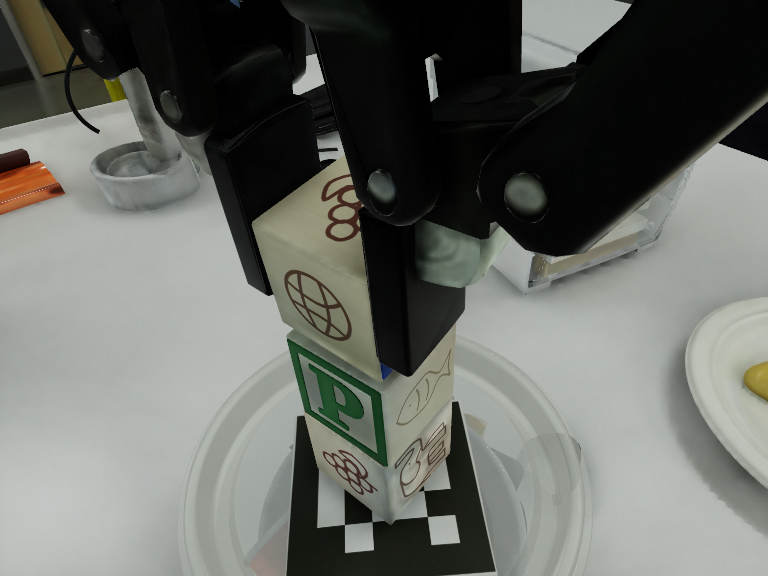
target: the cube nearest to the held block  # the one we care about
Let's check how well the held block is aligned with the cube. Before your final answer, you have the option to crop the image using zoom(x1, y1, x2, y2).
zoom(200, 120, 500, 420)
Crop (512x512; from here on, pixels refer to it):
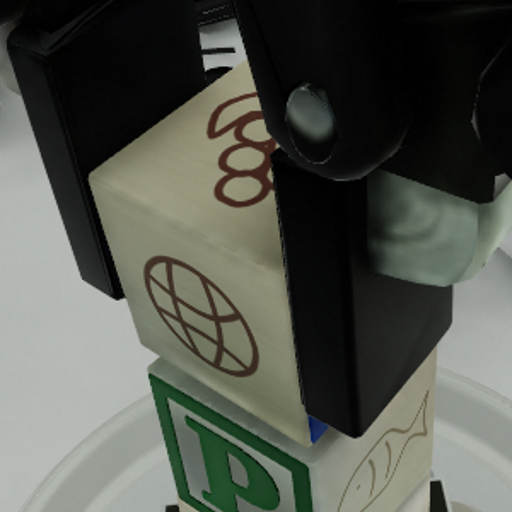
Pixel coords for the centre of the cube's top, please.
[293, 348]
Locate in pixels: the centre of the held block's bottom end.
[291, 322]
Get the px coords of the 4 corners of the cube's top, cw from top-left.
[141, 368], [279, 256], [442, 329], [311, 468]
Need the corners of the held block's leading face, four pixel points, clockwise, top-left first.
[137, 344], [276, 220], [443, 301], [310, 452]
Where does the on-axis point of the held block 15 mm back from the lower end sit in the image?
[281, 242]
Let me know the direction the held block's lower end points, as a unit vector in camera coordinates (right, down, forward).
[0.07, 0.69, 0.72]
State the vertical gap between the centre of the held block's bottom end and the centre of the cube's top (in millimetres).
5.0 mm
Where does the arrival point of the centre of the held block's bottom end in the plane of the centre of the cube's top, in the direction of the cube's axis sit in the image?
[294, 349]
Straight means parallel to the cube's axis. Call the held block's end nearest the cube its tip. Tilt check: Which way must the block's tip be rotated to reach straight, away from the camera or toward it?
The tip must be rotated 6° toward the camera.
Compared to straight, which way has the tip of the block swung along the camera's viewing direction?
Away from the camera
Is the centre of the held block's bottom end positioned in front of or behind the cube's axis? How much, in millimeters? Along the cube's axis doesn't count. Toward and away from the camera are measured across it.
in front, 0.1 mm
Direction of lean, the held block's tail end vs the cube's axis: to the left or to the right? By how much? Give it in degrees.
left, 1°
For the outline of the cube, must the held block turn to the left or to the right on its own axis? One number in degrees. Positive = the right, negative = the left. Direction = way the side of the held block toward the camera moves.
0
